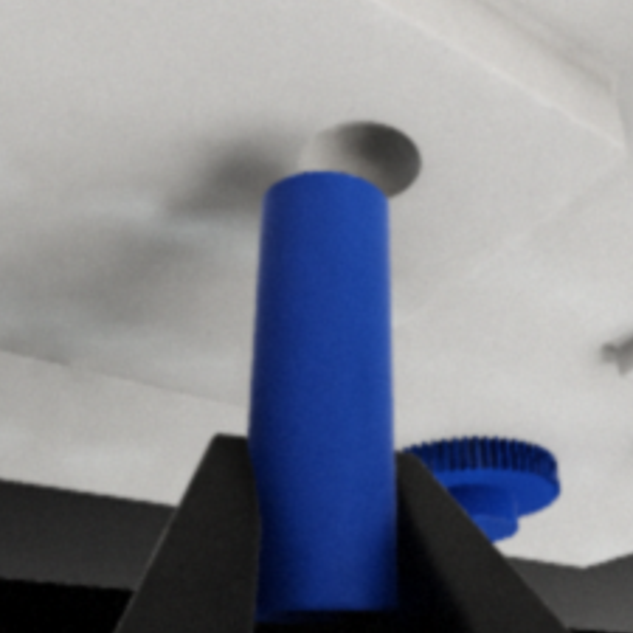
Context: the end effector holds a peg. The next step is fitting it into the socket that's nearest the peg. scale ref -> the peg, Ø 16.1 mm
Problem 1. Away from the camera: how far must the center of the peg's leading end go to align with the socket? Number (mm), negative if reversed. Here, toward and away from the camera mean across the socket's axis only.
5.9
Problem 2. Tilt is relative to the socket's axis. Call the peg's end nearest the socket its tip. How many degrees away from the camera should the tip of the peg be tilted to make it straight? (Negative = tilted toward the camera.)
5.3°
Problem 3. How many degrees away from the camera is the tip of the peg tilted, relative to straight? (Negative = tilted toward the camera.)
-5.3°
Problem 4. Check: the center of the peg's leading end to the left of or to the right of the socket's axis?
left
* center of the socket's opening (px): (360, 165)
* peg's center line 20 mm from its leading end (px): (323, 351)
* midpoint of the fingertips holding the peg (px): (319, 459)
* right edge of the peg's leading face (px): (389, 207)
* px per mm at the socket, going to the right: 7.1
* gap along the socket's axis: 12.0 mm
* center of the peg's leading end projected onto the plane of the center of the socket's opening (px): (325, 135)
